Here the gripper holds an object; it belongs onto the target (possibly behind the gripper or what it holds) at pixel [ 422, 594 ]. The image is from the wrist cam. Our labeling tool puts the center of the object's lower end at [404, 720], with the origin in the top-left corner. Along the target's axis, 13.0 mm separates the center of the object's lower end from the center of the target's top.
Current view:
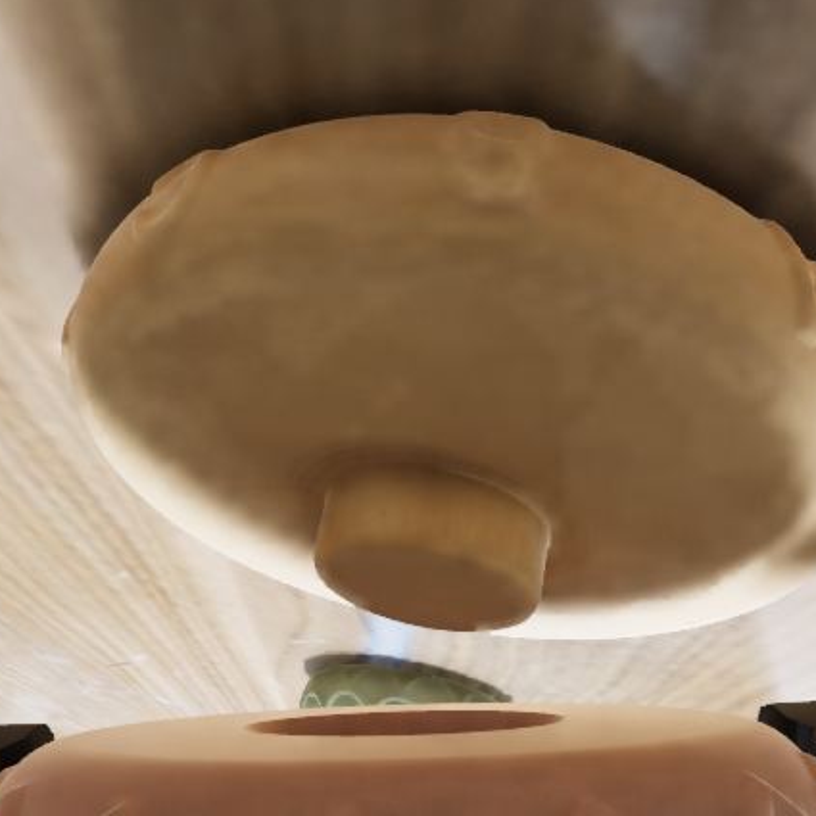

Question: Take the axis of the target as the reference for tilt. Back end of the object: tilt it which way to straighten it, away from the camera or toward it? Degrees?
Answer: Toward the camera, 15°
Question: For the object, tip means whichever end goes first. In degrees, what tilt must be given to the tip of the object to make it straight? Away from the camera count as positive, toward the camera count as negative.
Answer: +15°
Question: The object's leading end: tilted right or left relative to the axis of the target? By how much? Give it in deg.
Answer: left, 13°
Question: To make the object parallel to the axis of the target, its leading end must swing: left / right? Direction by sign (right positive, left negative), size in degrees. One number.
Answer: 13
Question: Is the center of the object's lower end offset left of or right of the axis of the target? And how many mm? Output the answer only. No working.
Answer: right, 0.5 mm
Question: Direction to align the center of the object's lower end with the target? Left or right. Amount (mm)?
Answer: left, 0.5 mm
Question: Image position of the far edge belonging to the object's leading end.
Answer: [393, 703]
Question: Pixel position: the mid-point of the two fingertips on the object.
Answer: [406, 768]
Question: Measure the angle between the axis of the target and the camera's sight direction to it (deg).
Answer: 71°
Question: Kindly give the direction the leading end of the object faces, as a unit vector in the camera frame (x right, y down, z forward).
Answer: [-0.03, -0.92, 0.38]
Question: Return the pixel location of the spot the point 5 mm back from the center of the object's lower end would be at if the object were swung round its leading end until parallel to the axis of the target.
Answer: [395, 775]
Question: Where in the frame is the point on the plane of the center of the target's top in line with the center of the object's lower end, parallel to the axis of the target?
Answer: [426, 596]
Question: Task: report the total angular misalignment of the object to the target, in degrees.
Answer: 19°
